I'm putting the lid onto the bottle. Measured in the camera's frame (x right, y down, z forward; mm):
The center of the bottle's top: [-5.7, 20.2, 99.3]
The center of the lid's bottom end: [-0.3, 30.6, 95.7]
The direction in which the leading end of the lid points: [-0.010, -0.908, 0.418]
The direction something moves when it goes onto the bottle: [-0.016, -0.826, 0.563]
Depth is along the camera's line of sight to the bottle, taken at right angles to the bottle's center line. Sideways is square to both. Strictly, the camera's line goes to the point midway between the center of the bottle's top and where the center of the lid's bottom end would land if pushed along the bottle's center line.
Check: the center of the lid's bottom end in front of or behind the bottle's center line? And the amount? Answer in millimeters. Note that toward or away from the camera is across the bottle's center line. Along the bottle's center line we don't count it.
behind, 2.8 mm
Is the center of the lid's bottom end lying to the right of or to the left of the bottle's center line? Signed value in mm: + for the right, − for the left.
+5.3
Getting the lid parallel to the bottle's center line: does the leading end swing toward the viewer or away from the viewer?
away
